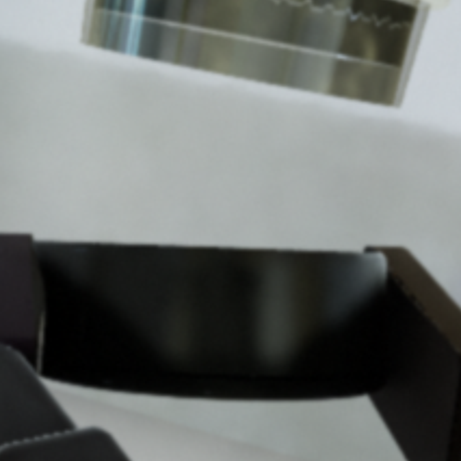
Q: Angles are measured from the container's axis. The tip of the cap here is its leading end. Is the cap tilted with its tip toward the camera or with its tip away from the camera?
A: It's tilted 10.7° with its tip away from the camera.
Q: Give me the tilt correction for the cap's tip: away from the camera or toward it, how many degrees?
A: Toward the camera, 10.7°
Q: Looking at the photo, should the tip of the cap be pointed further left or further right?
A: It should be pointed further right.
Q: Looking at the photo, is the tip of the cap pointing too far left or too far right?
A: It's pointing too far left.
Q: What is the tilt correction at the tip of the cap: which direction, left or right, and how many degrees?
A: Right, 10.9°
